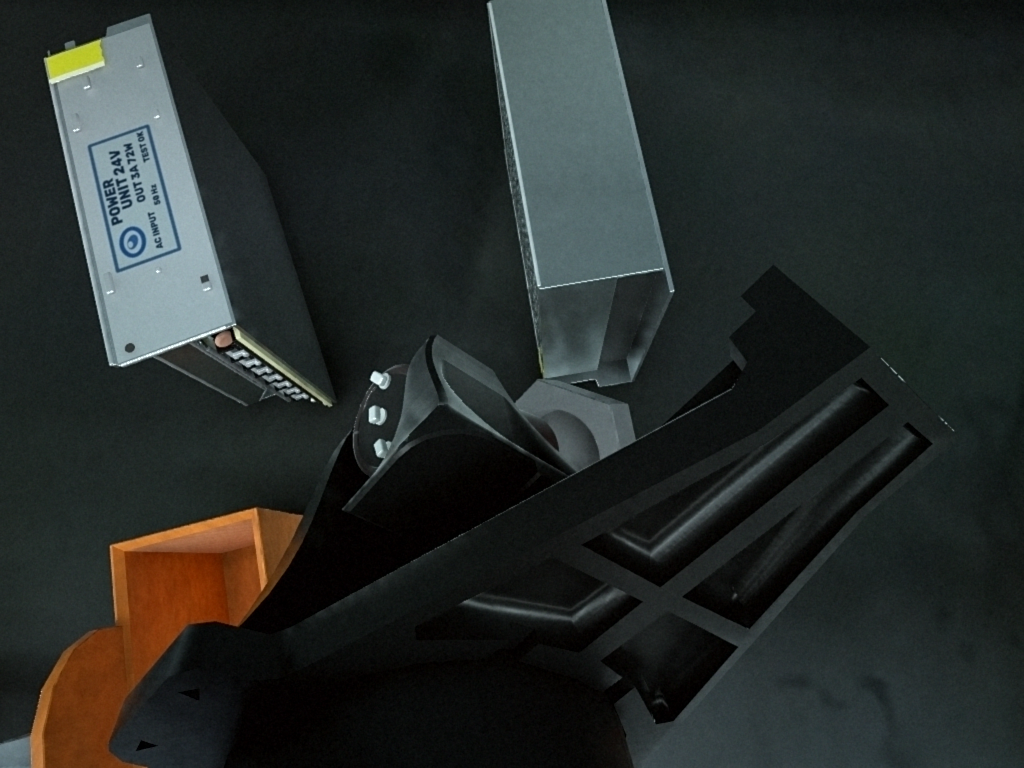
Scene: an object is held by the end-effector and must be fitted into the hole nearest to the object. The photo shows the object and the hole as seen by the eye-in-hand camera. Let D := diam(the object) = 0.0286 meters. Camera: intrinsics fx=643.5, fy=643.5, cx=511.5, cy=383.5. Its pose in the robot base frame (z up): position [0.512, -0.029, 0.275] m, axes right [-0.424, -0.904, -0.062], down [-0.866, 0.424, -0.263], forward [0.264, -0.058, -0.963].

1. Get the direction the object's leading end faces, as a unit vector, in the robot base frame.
[-0.36, -0.52, -0.78]
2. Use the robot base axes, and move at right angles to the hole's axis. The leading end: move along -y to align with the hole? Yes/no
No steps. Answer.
no
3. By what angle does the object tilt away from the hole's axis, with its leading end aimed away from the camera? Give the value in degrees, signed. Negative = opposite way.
-12
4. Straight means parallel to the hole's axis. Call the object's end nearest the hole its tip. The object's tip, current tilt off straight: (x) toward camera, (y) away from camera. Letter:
x
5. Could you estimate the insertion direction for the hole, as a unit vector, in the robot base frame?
[0.00, -0.48, -0.88]
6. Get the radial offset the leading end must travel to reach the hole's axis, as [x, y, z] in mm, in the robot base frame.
[0.6, 3.0, -1.6]
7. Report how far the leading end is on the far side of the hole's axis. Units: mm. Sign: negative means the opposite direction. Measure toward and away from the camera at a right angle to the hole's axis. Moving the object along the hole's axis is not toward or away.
-3.4
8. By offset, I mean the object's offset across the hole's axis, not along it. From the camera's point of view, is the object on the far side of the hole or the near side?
The near side
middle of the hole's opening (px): [552, 459]
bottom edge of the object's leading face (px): [521, 511]
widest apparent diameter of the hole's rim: 102 px
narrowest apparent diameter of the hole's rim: 90 px
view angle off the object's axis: 44°
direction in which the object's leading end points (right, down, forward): [0.67, 0.30, 0.68]
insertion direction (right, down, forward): [0.49, 0.03, 0.87]
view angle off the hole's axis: 26°
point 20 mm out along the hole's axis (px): [524, 464]
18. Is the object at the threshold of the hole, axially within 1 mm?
no
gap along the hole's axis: 26.8 mm
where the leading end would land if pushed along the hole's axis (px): [561, 456]
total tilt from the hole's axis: 22°
